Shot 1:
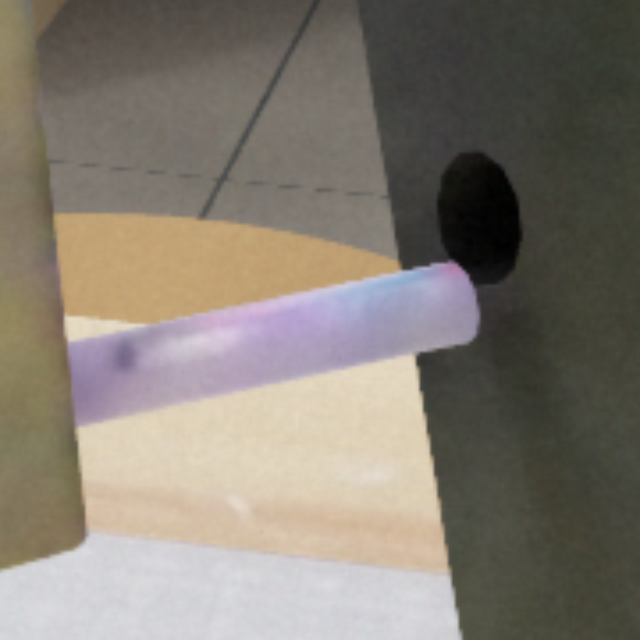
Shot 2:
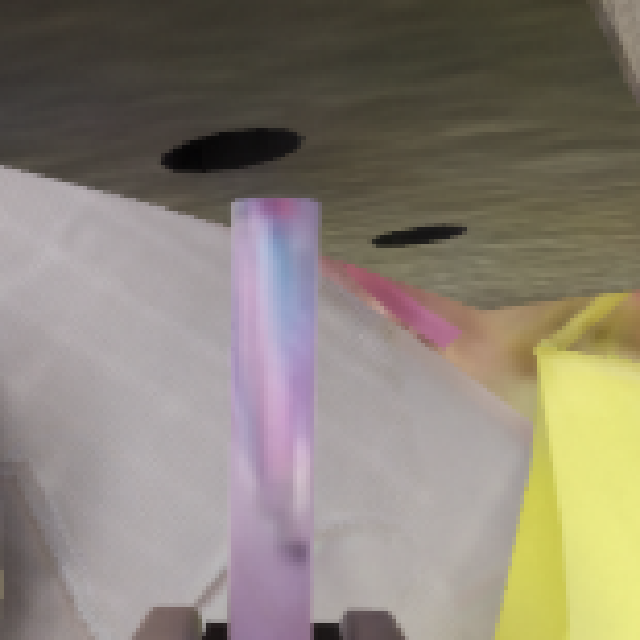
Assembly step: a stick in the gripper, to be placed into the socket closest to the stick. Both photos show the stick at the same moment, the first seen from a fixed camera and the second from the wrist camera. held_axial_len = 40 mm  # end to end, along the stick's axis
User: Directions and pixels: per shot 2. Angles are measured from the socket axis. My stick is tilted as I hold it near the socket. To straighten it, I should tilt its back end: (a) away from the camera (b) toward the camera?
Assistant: b
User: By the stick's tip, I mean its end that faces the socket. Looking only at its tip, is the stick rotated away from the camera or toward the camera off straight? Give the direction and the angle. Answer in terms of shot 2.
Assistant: Toward the camera, 5°
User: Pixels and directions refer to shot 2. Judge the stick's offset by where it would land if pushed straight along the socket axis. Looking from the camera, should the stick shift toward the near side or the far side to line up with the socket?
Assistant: Near side
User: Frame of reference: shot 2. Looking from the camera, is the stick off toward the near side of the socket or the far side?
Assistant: Far side
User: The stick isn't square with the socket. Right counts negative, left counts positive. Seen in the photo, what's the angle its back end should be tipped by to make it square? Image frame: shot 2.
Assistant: -9°
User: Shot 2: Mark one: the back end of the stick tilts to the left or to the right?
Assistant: left
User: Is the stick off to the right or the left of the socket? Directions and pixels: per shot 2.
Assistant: It's off to the right.
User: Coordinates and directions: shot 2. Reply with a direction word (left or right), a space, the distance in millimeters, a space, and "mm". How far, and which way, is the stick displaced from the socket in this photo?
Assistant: right 2.4 mm
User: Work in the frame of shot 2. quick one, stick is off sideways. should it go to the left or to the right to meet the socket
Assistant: to the left
